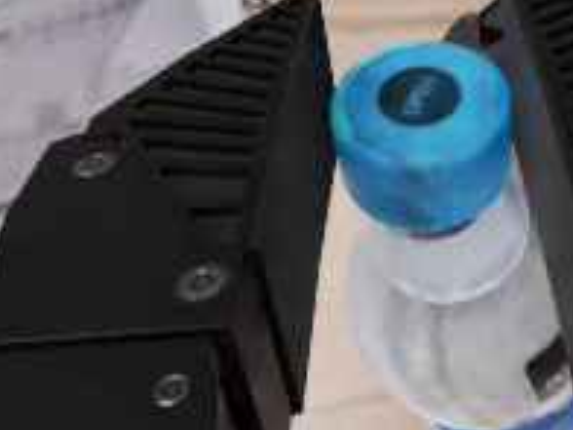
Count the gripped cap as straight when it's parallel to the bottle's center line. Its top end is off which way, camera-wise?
Away from the camera.
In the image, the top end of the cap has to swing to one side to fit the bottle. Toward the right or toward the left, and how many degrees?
Toward the left, 10.6°
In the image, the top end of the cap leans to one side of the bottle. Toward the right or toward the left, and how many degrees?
Toward the right, 10.6°
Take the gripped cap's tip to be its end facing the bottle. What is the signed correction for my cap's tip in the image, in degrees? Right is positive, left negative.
10.6°
